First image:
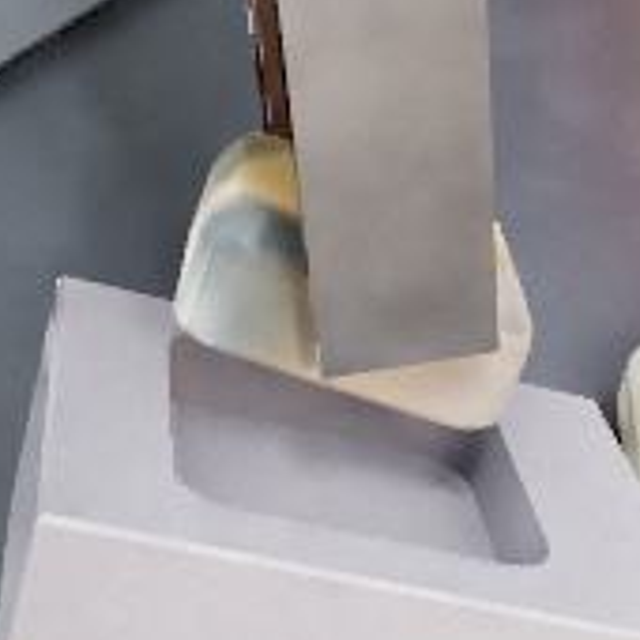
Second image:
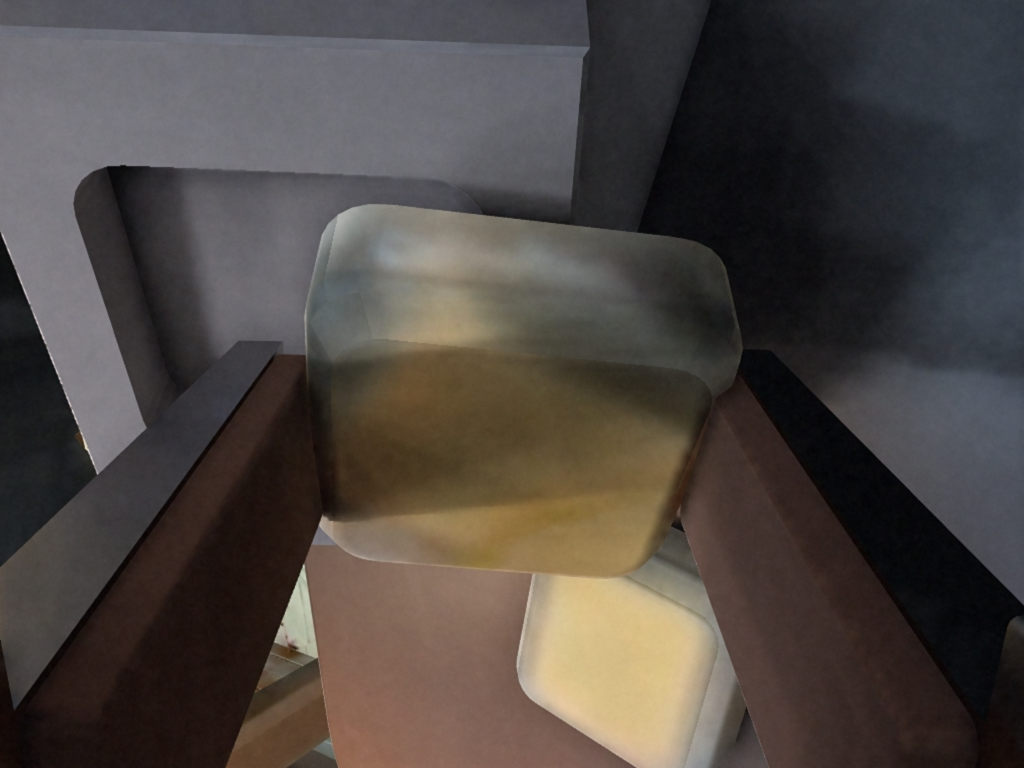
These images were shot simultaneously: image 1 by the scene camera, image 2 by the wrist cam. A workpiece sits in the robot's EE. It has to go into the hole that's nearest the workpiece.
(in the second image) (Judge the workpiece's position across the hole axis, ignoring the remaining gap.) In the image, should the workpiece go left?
Yes
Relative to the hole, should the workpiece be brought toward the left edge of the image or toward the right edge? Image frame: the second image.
It should be brought toward the left edge.
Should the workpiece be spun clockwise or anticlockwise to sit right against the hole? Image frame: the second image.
anticlockwise
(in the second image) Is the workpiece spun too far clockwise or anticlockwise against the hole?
clockwise
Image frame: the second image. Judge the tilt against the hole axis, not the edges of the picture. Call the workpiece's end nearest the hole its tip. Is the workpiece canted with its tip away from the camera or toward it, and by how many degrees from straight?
Tip toward the camera, 3°
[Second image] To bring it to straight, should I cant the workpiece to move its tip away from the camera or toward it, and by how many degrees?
Tip away from the camera, 3°
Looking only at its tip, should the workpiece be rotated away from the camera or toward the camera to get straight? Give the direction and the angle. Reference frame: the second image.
Away from the camera, 3°
